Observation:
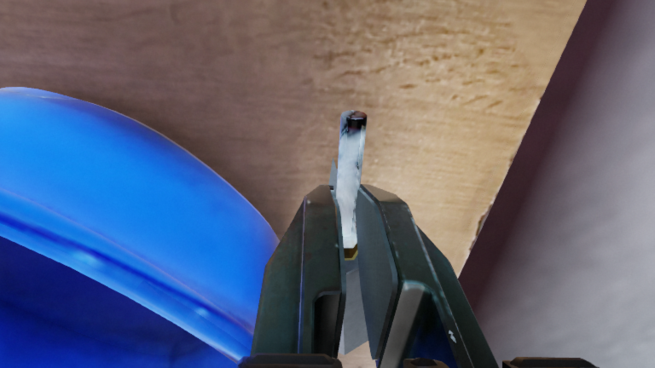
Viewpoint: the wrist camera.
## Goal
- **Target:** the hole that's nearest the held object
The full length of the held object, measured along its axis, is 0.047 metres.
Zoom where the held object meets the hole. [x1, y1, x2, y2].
[270, 160, 430, 320]
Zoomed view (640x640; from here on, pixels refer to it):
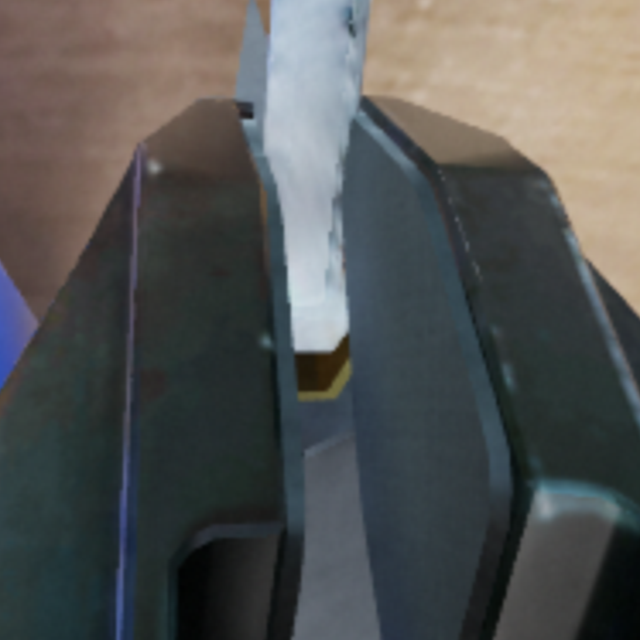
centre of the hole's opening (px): [278, 338]
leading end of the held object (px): [295, 314]
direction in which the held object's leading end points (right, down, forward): [-0.04, 0.85, 0.53]
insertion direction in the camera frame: [0.04, 0.86, 0.51]
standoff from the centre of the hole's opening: 2 mm
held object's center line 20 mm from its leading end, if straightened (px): [291, 125]
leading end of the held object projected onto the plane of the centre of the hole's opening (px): [296, 335]
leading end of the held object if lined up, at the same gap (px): [277, 317]

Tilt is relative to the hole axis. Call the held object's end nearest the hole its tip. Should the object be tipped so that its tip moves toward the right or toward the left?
Its tip should move toward the right.

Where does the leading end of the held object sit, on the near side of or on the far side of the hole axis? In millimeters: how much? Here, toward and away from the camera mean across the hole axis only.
0 mm

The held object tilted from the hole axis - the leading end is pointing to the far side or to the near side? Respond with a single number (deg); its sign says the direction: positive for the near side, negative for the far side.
-1.5

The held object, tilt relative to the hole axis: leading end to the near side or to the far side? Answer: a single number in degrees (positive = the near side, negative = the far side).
-1.5
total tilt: 4.8°
